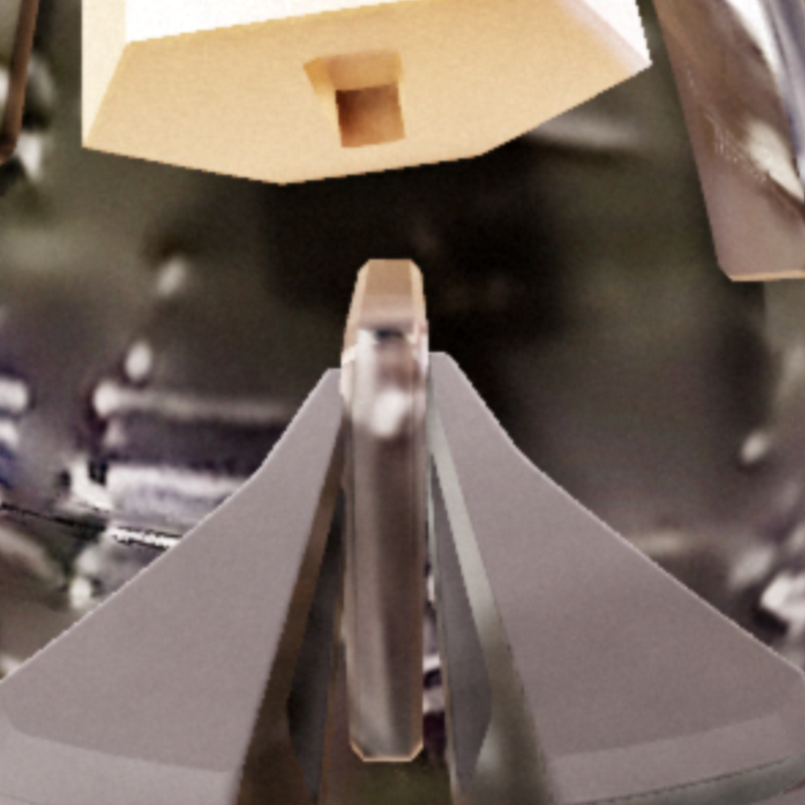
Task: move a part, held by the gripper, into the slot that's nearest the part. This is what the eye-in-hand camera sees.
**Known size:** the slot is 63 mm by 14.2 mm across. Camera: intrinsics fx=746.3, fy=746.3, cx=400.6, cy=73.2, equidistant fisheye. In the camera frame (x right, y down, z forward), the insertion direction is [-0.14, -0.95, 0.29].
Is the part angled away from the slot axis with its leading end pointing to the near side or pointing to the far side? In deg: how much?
Near side, 14 degrees
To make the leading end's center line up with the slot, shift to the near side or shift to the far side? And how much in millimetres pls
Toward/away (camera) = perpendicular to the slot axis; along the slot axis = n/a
0 mm
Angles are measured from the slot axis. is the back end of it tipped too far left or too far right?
left
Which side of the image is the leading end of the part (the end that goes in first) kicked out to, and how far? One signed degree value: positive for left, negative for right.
-8°
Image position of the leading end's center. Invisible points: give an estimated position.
x=388, y=283
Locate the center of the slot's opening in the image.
x=365, y=109
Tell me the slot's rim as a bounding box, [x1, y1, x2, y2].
[299, 45, 406, 149]
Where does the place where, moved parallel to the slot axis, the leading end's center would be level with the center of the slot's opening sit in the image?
x=364, y=110
